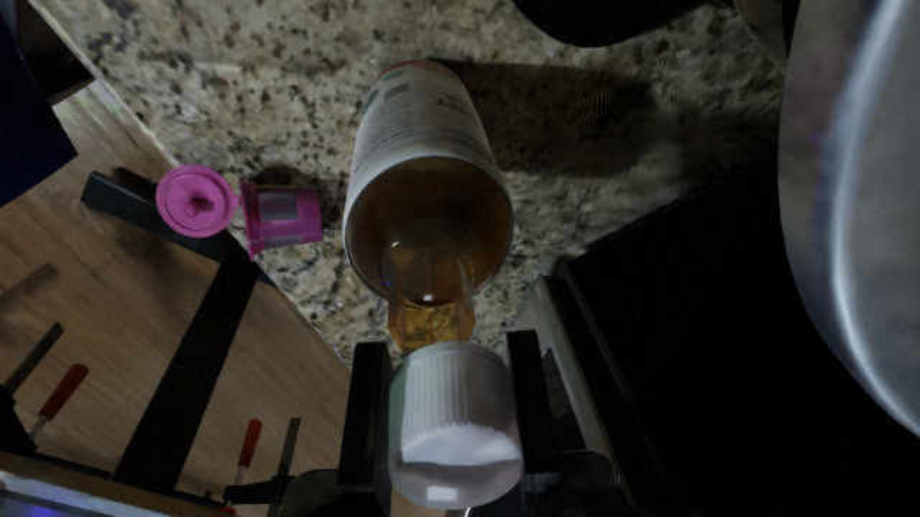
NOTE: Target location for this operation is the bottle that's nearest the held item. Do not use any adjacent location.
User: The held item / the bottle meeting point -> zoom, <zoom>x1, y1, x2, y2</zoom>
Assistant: <zoom>320, 237, 600, 517</zoom>
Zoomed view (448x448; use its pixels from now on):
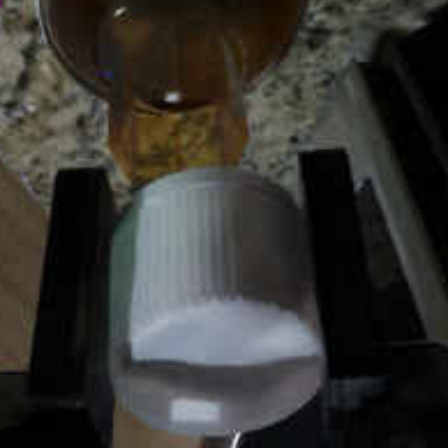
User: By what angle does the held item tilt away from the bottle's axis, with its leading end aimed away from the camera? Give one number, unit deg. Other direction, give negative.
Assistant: -2
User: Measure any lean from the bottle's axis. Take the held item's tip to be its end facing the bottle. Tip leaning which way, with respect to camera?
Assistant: Toward the camera.
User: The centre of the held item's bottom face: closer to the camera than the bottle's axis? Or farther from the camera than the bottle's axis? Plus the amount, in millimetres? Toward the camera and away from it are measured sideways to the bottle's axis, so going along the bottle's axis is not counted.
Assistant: closer, 0.8 mm
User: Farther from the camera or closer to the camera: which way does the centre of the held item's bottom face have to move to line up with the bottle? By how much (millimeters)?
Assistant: farther, 0.8 mm
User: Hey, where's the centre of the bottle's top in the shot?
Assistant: (179, 143)
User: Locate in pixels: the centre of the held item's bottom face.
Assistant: (208, 237)
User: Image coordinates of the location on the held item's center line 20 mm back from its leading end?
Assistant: (220, 347)
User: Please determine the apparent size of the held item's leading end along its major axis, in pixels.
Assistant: 193 px
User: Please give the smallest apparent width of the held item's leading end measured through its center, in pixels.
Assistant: 133 px
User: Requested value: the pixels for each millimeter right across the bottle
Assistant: 5.5
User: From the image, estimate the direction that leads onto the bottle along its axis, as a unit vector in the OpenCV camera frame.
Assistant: [-0.10, -0.53, 0.84]
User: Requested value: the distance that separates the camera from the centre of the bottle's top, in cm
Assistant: 15.6 cm
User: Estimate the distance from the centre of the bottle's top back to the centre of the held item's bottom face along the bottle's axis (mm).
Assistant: 24.6 mm
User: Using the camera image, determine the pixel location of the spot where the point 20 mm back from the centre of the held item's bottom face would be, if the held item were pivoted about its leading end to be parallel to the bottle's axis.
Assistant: (220, 344)
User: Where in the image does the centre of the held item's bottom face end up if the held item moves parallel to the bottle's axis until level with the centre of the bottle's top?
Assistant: (197, 138)
